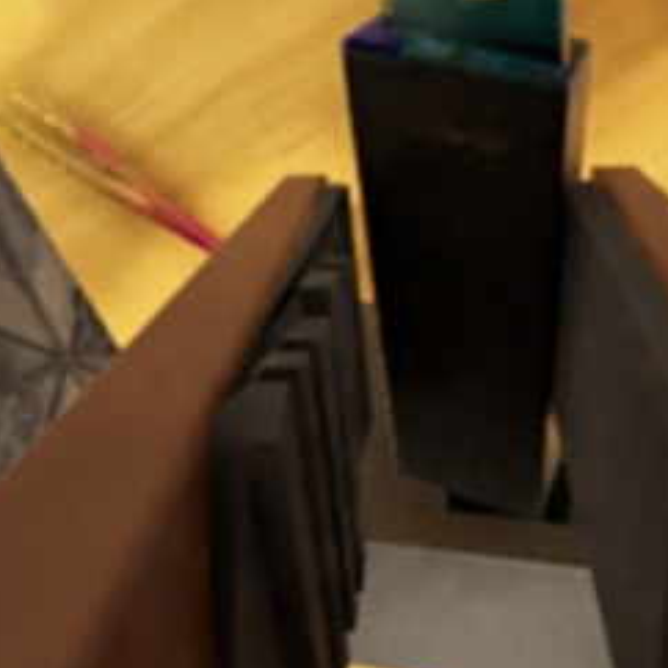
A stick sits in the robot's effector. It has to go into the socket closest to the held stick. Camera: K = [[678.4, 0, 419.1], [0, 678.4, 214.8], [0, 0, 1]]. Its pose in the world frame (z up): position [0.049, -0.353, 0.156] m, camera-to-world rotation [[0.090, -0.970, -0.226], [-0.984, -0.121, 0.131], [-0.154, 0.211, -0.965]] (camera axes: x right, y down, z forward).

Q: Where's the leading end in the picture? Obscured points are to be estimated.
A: (476, 468)

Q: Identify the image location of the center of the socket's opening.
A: (505, 485)

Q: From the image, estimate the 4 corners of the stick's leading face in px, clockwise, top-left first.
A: (423, 419), (558, 460), (539, 525), (394, 476)

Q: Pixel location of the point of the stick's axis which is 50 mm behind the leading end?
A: (476, 85)

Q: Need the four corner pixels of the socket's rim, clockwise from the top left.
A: (443, 449), (574, 462), (576, 526), (433, 509)

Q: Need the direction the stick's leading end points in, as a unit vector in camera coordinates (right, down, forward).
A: [0.05, 0.83, 0.55]

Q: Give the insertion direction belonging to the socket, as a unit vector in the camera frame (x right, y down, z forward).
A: [0.06, 0.84, 0.55]

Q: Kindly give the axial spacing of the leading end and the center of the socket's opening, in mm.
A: 12.2 mm

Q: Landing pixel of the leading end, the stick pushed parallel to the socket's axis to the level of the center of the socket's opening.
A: (477, 526)

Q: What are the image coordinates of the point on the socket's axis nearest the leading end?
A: (506, 427)

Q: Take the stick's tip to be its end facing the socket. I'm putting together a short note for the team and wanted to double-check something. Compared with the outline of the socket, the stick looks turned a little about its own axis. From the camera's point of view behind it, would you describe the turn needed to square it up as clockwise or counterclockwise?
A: Counterclockwise

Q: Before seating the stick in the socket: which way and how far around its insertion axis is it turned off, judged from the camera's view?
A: clockwise 13°

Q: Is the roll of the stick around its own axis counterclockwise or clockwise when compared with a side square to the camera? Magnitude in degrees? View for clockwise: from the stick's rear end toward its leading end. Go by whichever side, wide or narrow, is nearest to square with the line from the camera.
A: Clockwise, 19°

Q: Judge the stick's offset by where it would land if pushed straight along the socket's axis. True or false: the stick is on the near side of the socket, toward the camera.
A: True

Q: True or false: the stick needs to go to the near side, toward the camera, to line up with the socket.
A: False

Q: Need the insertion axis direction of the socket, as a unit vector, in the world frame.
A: [-0.93, -0.08, -0.36]

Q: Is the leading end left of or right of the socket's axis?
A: Left

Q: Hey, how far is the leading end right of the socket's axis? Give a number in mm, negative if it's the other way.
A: -3.8

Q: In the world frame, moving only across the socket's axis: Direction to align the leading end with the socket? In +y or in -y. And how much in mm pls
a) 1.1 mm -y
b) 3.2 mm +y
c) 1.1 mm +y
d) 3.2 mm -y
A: d

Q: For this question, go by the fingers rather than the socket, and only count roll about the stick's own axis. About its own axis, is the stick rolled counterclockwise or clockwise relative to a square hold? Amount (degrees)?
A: Clockwise, 21°

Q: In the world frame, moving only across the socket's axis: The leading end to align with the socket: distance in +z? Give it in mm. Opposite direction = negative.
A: -6.1

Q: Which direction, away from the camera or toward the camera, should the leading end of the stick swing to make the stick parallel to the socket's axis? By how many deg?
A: 0°

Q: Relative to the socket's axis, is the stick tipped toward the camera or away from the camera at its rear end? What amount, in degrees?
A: 0°
